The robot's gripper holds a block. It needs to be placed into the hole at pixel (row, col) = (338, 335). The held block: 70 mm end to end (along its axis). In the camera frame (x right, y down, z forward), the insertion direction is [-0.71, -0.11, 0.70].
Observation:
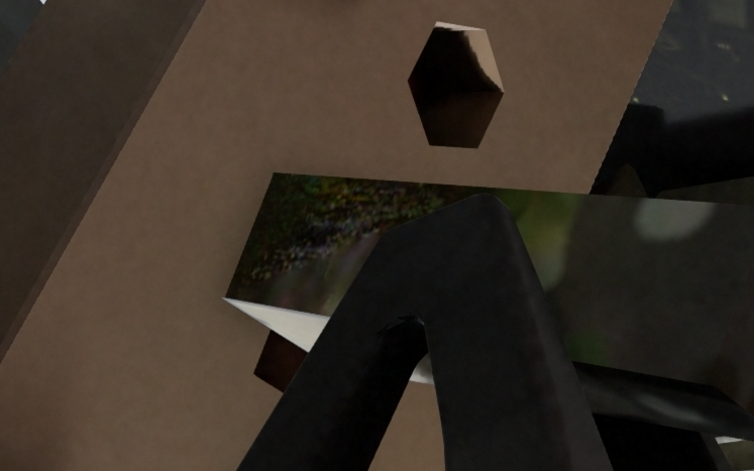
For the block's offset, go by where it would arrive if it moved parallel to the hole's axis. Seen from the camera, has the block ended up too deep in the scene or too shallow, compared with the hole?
Too shallow

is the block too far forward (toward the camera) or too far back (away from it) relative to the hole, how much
too far forward, 18 mm

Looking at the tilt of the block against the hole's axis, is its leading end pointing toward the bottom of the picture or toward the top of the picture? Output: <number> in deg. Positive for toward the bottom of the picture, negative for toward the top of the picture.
+2.1

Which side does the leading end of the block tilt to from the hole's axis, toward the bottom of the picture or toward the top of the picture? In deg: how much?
2.1° down

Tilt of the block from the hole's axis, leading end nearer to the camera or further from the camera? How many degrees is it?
3.8° further

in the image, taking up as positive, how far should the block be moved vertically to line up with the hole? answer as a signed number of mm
-8 mm

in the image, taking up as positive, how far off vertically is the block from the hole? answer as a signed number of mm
+8 mm
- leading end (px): (299, 271)
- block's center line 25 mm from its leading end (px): (433, 286)
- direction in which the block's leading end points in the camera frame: [-0.67, -0.06, 0.74]
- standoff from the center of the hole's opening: 11 mm
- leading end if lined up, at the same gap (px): (388, 350)
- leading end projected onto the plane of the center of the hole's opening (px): (246, 262)
